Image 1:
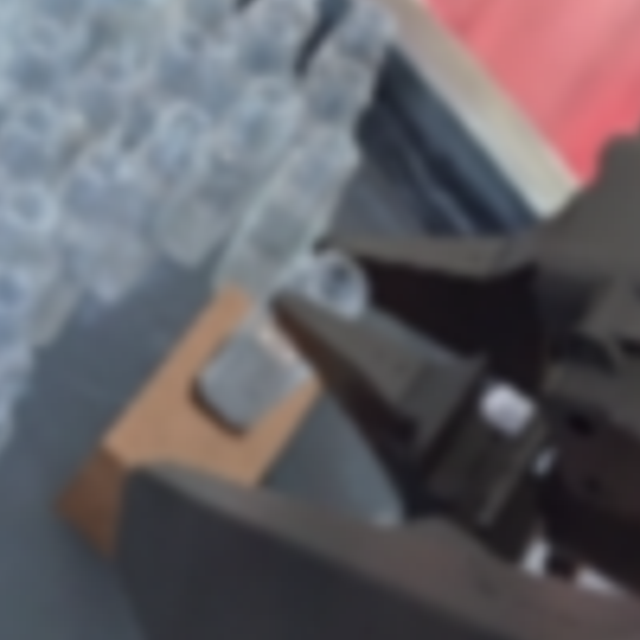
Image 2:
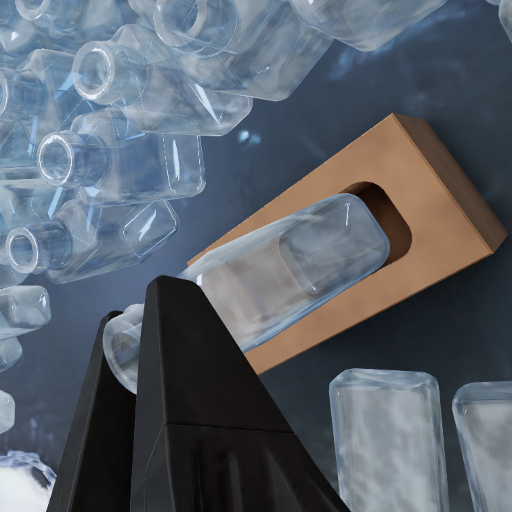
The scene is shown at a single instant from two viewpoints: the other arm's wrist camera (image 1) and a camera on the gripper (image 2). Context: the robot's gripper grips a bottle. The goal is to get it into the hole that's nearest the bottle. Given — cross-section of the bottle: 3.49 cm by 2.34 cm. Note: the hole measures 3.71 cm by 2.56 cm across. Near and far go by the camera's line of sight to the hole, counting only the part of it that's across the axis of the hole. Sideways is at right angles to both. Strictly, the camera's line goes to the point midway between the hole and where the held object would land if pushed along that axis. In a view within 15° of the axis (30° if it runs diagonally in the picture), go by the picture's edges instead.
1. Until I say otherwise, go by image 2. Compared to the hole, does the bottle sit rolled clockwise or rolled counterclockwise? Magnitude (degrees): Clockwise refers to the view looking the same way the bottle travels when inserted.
clockwise, 1°
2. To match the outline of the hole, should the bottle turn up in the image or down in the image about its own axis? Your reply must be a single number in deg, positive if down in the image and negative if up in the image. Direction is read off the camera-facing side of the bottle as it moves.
-1
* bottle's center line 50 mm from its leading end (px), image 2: (223, 306)
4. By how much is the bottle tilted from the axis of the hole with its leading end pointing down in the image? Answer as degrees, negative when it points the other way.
-5
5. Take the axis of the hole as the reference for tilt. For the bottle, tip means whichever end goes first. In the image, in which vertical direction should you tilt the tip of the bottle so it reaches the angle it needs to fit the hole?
Down
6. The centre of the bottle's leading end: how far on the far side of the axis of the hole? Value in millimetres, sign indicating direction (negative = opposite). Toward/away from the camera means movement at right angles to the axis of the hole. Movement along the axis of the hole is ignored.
0
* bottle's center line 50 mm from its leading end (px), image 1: (299, 322)
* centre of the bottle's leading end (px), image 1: (247, 373)
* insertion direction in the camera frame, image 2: [0.59, -0.15, 0.79]
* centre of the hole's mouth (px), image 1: (238, 383)
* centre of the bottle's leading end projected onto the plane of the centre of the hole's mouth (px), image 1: (238, 384)
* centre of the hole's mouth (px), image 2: (341, 242)
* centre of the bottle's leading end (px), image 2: (332, 246)
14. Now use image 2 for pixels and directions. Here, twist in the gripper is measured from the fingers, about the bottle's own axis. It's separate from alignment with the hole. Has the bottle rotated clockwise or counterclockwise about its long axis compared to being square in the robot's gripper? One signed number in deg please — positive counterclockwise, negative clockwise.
1
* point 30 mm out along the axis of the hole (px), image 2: (305, 256)
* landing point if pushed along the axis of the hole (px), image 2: (339, 243)
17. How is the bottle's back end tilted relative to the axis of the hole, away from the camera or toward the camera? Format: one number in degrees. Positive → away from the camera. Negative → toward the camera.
15
